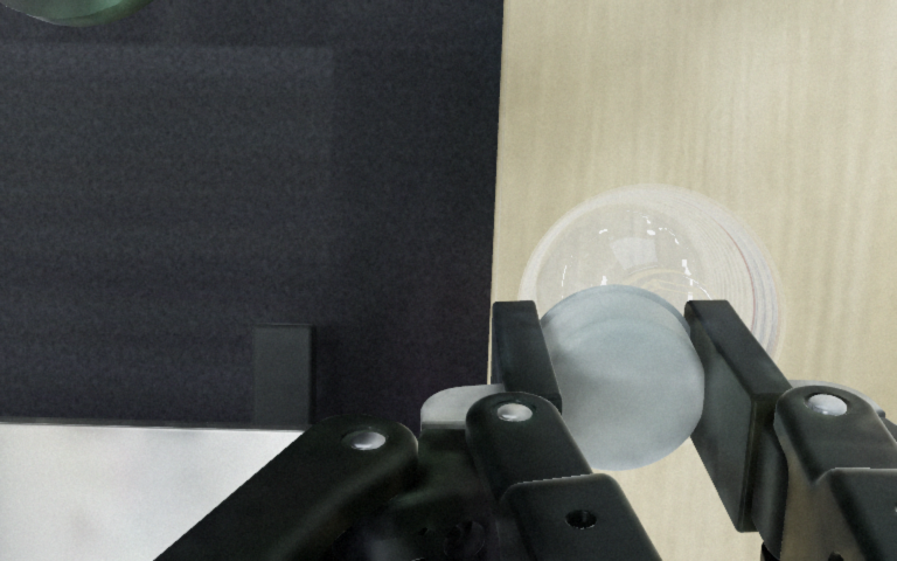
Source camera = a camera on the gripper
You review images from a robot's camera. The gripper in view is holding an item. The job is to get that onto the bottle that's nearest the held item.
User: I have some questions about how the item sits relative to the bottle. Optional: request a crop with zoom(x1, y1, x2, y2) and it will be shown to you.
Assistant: zoom(400, 110, 820, 530)
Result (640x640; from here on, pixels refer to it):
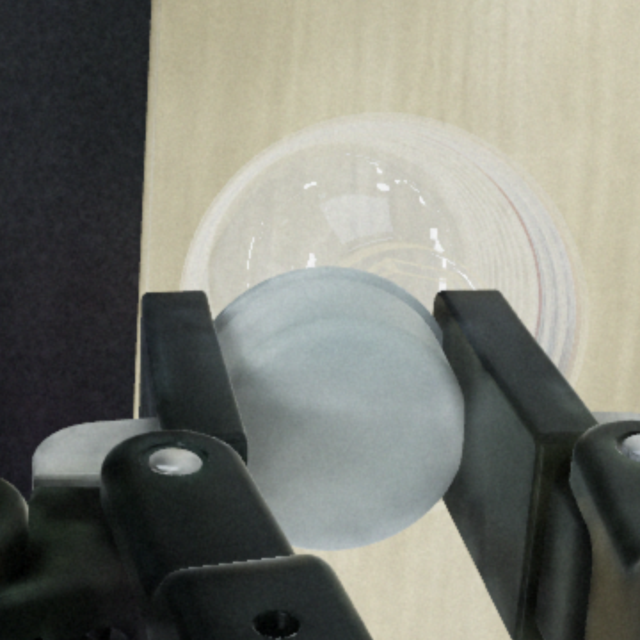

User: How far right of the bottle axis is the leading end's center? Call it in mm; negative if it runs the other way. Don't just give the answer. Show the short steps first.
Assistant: Leading end at [319, 389], bottle at [407, 346]
Gap along the axis ≈ 30.2 mm
Pushed straight on, it lands at [310, 359]
Its miss has a component of 97.3 px left
Scale that way ≈ 7.92 px/mm
Offset = 97.3 / 7.92 = 12.3 mm
Answer: -12.3

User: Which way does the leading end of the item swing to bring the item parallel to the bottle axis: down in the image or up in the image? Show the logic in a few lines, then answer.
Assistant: Leading end at [319, 389]
10 mm back along its center line: [335, 432]
If it were straight, that would be at [322, 401]
The difference has a component of 31.4 px down in the image
At about 9.66 px/mm, that's 31.4 / 9.66 = 3.3 mm
Its tail end leans asin(3.3 / 10) = 19° that way, so its leading end points up in the image
Answer: down

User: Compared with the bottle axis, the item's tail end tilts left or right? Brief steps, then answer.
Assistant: Leading end at [319, 389]
10 mm back along its center line: [335, 432]
If it were straight, that would be at [322, 401]
The difference has a component of 13.0 px right
At about 9.8 px/mm, that's 13.0 / 9.8 = 1.3 mm
Its tail end leans asin(1.3 / 10) = 7° that way, so its leading end points left
Answer: right

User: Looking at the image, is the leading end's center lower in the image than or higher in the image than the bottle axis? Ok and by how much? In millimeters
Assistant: lower, 1.8 mm

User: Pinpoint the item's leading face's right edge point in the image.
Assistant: [452, 383]

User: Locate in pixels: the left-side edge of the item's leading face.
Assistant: [185, 395]

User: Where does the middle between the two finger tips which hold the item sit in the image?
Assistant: [311, 371]

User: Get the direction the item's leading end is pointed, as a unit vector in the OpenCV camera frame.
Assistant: [-0.02, -0.37, 0.93]

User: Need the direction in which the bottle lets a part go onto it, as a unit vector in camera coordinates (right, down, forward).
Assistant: [0.12, -0.04, 0.99]
